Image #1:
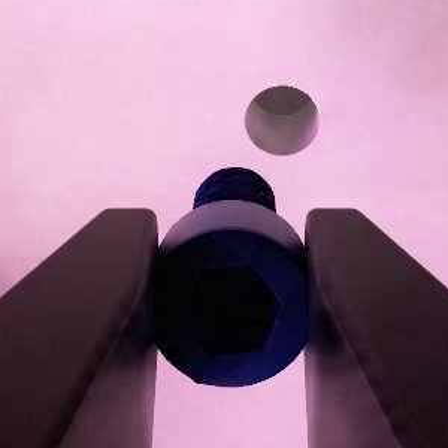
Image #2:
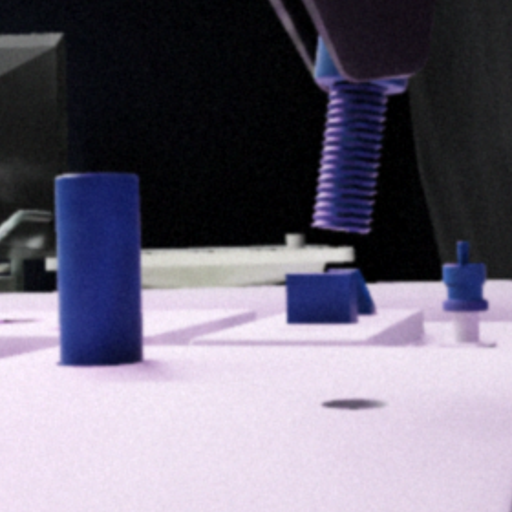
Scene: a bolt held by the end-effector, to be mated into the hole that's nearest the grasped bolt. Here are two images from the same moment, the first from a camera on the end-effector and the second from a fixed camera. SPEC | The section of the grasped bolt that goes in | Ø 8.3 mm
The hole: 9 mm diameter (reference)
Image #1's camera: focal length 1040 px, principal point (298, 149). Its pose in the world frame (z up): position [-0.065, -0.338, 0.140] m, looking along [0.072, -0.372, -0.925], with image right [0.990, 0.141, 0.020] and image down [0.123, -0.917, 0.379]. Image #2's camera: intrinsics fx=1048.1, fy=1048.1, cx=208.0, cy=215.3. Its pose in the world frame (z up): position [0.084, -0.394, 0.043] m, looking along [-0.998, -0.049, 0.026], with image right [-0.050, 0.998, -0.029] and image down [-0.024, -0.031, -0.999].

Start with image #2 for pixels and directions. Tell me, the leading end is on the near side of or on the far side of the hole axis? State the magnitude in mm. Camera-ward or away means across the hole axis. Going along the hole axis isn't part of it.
far side, 4.8 mm
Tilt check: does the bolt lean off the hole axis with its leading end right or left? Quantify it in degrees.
left, 10 degrees
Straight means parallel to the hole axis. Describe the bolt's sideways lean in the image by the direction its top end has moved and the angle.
Right, 10°
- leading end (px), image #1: (234, 204)
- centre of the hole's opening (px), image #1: (282, 121)
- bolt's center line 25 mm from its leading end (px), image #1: (228, 291)
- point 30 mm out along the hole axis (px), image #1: (284, 232)
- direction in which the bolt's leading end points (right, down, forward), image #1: [-0.04, -0.22, 0.97]
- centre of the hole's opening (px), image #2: (355, 403)
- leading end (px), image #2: (340, 229)
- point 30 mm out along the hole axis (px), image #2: (348, 181)
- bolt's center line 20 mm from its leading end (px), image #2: (360, 88)
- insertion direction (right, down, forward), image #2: [0.03, 1.00, -0.03]
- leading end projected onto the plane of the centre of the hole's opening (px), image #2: (346, 398)
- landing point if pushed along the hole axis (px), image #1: (241, 122)
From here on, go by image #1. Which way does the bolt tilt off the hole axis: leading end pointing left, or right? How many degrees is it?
left, 1 degree
